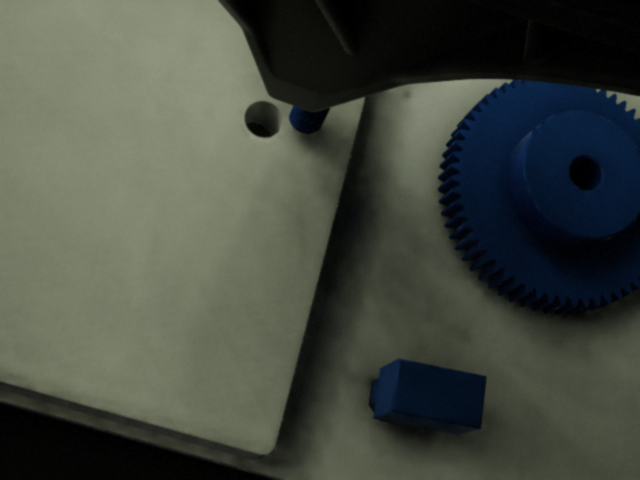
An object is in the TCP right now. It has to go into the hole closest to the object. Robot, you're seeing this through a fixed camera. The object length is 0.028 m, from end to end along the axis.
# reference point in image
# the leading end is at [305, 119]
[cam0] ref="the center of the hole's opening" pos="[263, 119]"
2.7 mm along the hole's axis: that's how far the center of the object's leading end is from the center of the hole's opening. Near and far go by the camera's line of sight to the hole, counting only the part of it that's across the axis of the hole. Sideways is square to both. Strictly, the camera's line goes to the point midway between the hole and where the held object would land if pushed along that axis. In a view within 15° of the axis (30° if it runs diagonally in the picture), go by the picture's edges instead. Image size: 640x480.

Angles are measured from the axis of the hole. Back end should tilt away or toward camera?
toward
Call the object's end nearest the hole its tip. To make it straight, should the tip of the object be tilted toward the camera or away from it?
The tip should be tilted 7° away from the camera.
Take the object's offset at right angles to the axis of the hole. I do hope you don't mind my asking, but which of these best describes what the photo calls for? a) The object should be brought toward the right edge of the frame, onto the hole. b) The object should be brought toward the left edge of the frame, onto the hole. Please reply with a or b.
b
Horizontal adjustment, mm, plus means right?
-9 mm
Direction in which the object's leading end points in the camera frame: [-0.24, 0.38, 0.90]
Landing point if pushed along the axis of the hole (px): [303, 123]
